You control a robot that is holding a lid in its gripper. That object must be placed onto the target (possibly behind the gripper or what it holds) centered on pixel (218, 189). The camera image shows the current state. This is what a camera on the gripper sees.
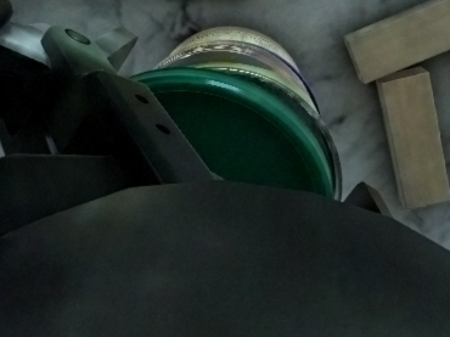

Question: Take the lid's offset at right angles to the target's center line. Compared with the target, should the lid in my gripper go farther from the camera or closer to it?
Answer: It should go farther from the camera.
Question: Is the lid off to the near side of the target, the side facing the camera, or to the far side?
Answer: near
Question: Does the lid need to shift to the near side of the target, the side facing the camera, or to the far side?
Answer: far
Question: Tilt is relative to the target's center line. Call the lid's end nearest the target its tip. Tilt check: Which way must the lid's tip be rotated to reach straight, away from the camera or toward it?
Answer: The tip must be rotated 10.7° away from the camera.
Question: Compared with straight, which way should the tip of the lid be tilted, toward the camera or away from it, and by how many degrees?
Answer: Away from the camera, 10.7°
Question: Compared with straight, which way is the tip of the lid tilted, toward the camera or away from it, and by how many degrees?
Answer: Toward the camera, 10.7°
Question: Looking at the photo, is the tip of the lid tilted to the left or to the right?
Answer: To the right.
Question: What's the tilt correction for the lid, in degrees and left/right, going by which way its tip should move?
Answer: 3.6° left
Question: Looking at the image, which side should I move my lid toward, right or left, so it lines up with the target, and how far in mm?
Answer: Right, 7.3 mm
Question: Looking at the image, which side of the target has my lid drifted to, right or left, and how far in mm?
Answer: Left, 7.3 mm
